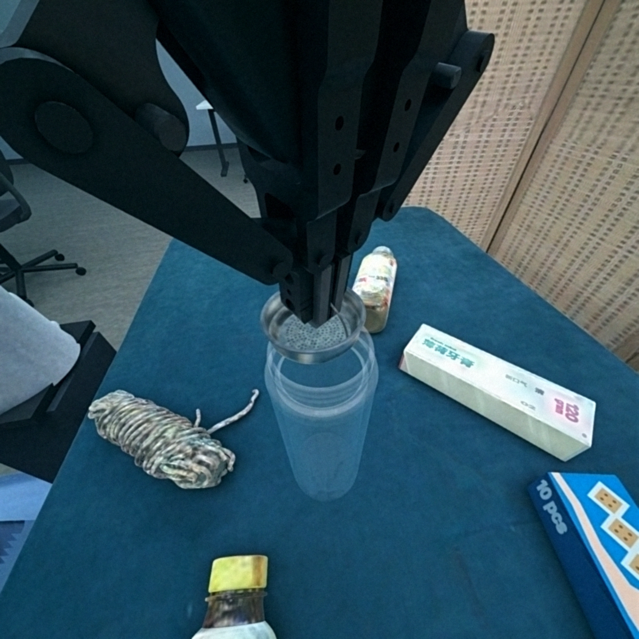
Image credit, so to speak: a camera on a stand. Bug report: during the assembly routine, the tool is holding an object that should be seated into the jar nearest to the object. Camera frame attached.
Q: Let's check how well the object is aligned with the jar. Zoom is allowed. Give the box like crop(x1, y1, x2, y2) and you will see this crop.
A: crop(210, 220, 430, 440)
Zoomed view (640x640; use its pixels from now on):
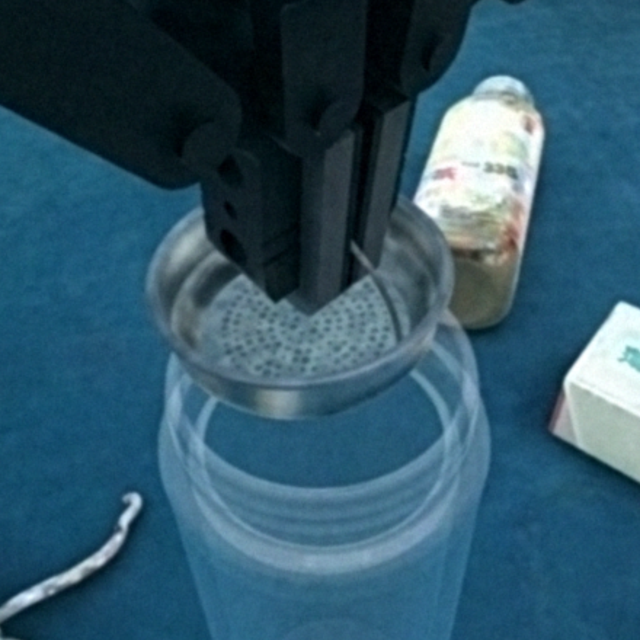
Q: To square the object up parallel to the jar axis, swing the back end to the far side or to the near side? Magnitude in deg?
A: Far side, 0.8 degrees
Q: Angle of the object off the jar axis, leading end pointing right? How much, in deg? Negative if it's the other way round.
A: 2.1
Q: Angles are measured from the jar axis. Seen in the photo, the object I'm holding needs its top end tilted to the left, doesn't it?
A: No
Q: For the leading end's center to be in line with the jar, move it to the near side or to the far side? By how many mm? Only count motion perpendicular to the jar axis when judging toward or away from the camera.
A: Near side, 1.8 mm
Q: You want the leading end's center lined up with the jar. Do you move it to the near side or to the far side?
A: Near side
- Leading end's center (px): (305, 325)
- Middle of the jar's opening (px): (320, 361)
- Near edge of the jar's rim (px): (328, 487)
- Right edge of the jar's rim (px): (463, 354)
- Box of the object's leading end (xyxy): [187, 246, 424, 422]
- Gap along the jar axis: 8.2 mm
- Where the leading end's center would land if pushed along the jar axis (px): (307, 355)
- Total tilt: 2.2 degrees
